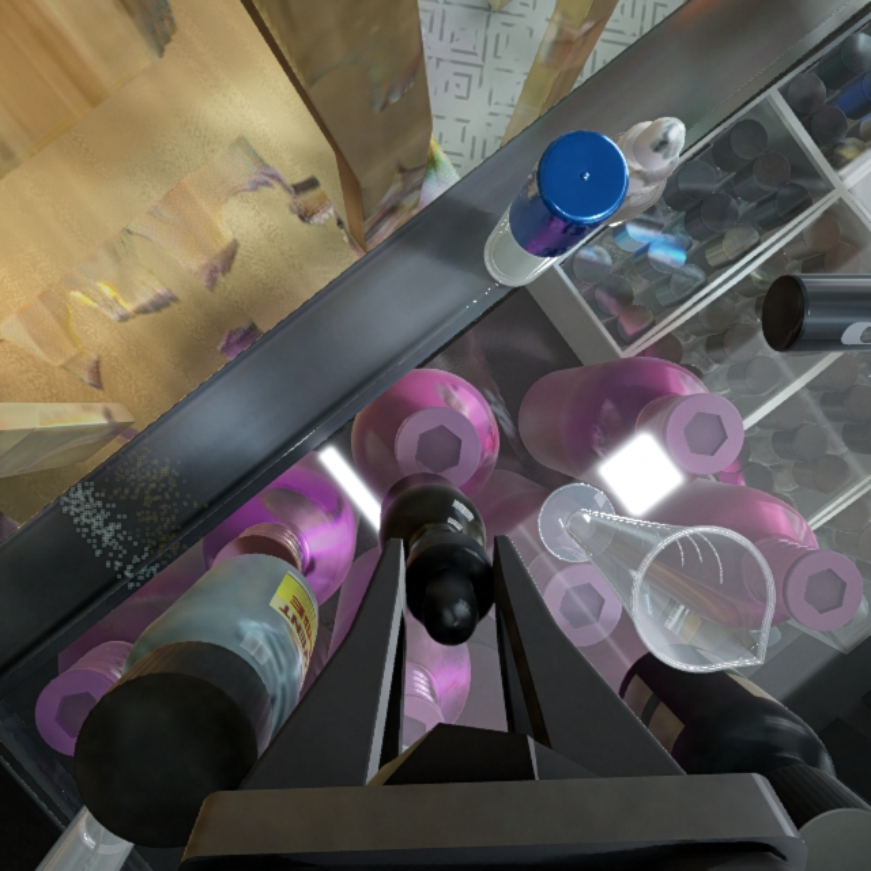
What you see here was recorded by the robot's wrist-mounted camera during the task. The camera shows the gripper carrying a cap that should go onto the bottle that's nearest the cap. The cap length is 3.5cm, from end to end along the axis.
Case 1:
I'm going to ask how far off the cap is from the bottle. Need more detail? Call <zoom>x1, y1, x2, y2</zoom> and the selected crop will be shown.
<zoom>350, 510, 540, 700</zoom>
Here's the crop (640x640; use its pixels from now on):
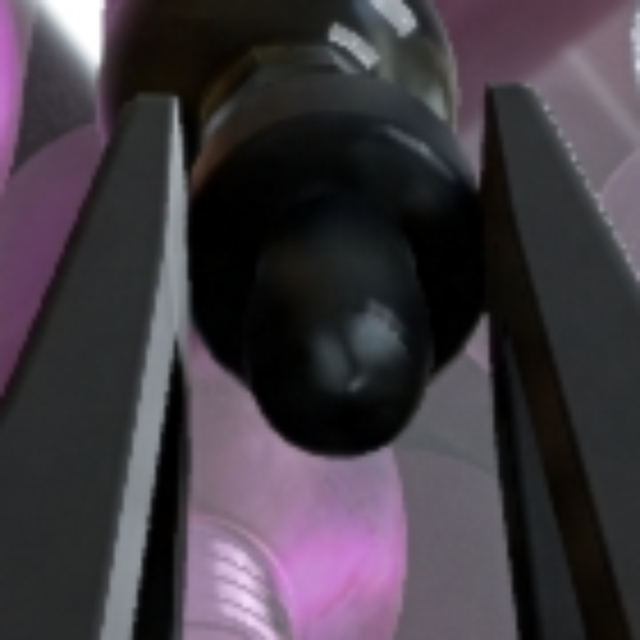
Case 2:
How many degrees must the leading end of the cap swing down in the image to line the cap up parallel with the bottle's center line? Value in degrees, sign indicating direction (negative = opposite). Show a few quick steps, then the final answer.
Leading end at [333, 213]
30 mm back along its center line: [338, 364]
If it were straight, that would be at [380, 333]
The difference has a component of 30.6 px down in the image
At about 16.21 px/mm, that's 30.6 / 16.21 = 1.9 mm
Its tail end leans asin(1.9 / 30) = 4° that way, so its leading end points up in the image
=> 4
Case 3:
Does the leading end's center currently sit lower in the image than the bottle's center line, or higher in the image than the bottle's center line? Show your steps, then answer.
Leading end at [333, 213], bottle at [300, 157]
Gap along the axis ≈ 28.9 mm
Pushed straight on, it lands at [300, 131]
Its miss has a component of 25.3 px up in the image
Scale that way ≈ 11.52 px/mm
Offset = 25.3 / 11.52 = 2.2 mm
=> higher
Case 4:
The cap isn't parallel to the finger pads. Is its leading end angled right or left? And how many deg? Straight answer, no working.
right, 1°
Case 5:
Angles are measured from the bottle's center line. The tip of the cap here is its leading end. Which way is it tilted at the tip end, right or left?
right
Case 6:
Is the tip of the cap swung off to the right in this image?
Yes.
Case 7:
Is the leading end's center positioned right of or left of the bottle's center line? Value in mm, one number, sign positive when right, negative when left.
0.0
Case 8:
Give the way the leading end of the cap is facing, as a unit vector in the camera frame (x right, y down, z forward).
[0.01, -0.11, 0.99]
